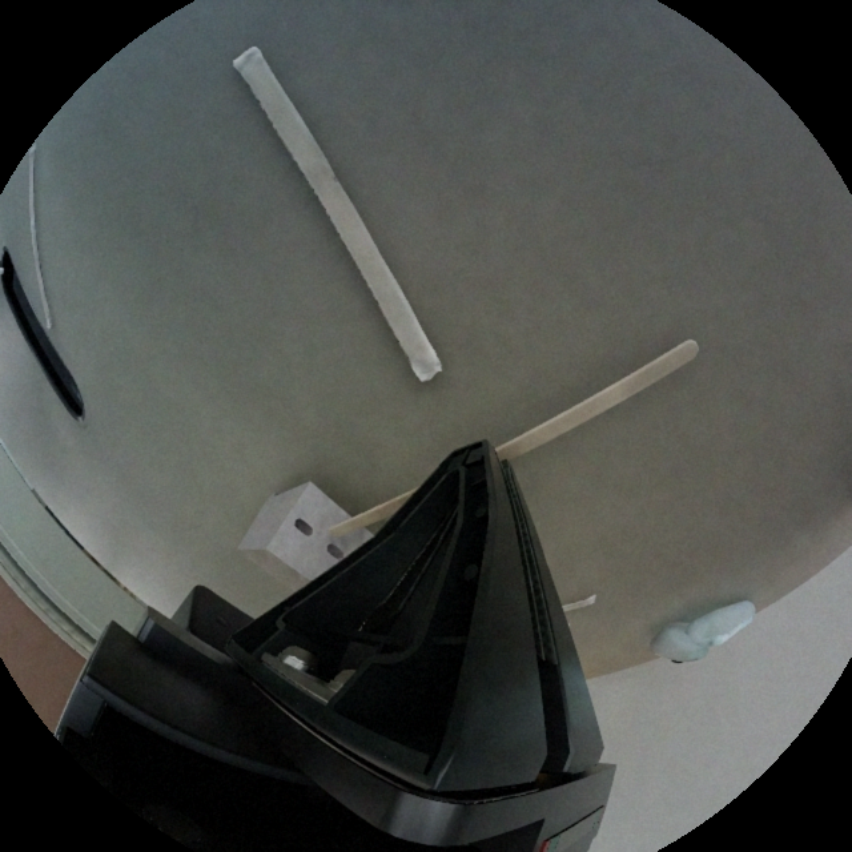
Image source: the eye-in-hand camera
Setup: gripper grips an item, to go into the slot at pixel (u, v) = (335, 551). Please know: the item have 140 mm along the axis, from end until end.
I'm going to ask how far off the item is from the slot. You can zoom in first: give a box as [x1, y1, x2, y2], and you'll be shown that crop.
[280, 450, 420, 590]
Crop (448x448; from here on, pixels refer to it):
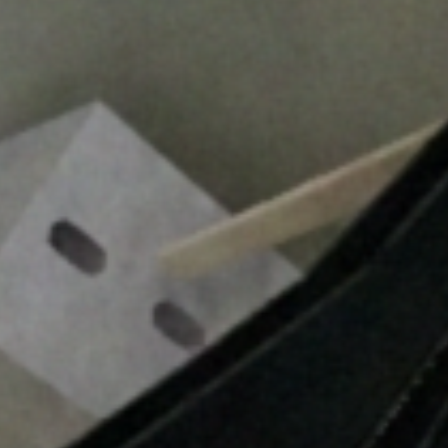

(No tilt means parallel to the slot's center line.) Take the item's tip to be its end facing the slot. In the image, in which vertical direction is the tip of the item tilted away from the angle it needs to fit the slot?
Down

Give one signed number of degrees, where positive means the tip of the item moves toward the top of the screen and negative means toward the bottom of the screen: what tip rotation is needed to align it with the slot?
10.3

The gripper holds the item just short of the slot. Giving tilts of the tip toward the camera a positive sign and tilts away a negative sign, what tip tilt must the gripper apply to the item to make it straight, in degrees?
-8.6°

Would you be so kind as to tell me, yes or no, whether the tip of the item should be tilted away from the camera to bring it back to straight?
Yes

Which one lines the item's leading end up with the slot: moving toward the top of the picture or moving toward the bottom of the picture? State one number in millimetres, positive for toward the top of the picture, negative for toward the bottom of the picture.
-8

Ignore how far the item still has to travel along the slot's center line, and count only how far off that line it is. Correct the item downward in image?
Yes

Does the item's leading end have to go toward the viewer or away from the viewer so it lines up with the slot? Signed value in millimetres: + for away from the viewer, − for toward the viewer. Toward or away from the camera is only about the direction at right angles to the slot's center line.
3

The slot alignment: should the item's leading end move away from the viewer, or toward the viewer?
Away

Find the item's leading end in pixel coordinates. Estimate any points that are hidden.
(165, 268)

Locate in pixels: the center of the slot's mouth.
(179, 326)

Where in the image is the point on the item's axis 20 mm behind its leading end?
(267, 224)

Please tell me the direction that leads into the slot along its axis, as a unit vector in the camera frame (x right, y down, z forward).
[-0.71, 0.32, 0.63]

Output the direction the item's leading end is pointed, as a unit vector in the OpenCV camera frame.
[-0.77, 0.46, 0.45]

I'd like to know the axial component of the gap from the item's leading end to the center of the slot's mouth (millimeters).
4

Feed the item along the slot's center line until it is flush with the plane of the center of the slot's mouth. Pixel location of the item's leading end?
(149, 270)

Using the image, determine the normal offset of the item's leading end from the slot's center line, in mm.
8
